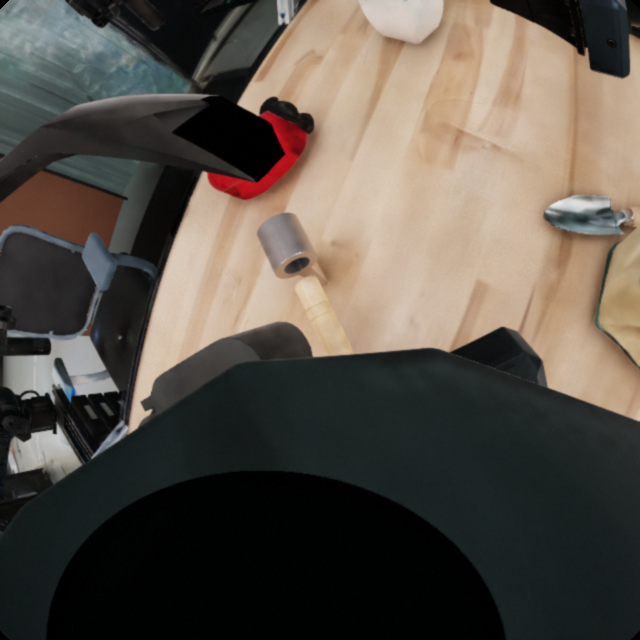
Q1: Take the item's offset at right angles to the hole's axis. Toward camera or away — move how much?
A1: 13 mm toward the camera.

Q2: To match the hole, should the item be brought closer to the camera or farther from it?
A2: Closer

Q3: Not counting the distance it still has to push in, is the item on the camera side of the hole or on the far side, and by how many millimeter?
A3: On the far side, 13 mm.

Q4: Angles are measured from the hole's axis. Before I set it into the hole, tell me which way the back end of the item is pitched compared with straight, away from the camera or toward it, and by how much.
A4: Away from the camera by 11°

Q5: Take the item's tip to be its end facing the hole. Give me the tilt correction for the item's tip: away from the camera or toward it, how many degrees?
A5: Away from the camera, 11°

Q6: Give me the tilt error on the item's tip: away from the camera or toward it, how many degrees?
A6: Toward the camera, 11°
